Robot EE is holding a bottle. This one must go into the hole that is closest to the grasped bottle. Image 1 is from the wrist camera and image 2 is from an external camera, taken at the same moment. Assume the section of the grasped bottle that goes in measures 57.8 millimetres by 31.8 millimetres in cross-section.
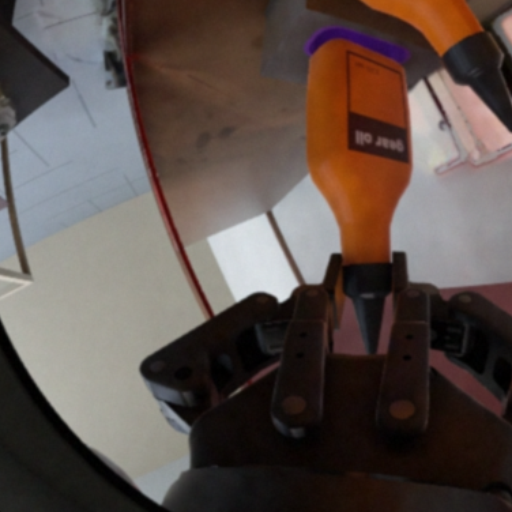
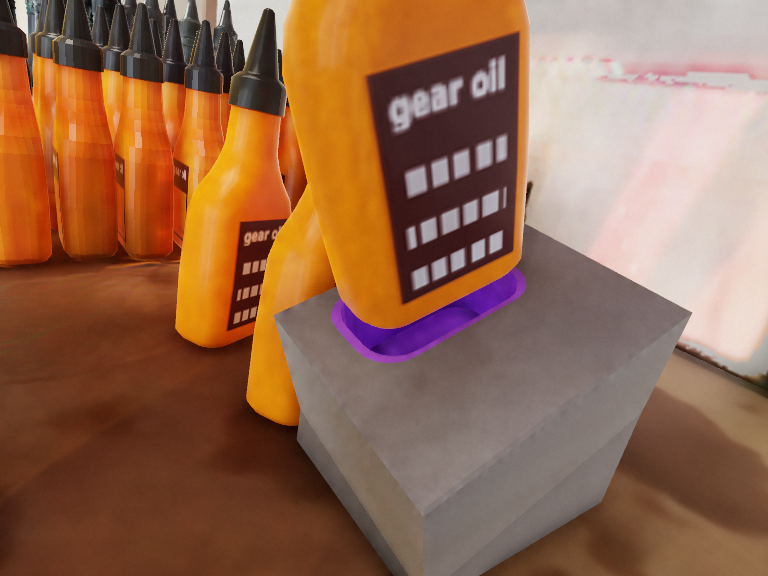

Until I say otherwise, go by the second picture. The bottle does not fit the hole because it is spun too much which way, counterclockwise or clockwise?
clockwise

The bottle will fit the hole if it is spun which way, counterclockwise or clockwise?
counterclockwise

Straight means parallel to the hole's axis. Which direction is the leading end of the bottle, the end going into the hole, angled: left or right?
right
